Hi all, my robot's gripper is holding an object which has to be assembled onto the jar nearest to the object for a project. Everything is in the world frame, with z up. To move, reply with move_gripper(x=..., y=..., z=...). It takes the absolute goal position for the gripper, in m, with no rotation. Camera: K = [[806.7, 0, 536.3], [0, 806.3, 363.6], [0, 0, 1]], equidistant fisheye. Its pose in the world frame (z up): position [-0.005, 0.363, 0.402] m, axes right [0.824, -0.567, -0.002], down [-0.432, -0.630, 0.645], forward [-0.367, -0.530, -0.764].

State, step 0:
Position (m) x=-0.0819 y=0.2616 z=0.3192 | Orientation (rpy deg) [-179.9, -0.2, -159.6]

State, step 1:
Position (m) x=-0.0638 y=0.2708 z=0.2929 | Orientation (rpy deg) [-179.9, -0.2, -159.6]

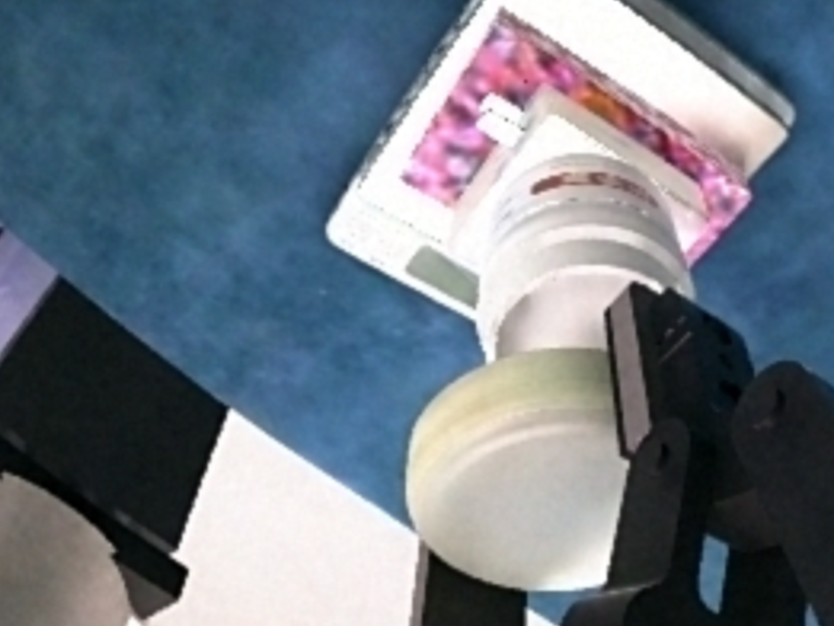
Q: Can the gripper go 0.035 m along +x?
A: move_gripper(x=-0.0288, y=0.2708, z=0.2929)
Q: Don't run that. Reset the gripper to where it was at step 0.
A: move_gripper(x=-0.0819, y=0.2616, z=0.3192)
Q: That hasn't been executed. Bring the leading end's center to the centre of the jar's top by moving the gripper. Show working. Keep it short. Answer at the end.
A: Now at x=-0.0638 y=0.2708 z=0.2929
Move by x=0.0063 y=-0.0032 z=-0.0296
x: -0.0638 + 0.0063 = -0.0575
y: 0.2708 - 0.0032 = 0.2676
z: 0.2929 - 0.0296 = 0.2633
=> move_gripper(x=-0.0575, y=0.2676, z=0.2633)
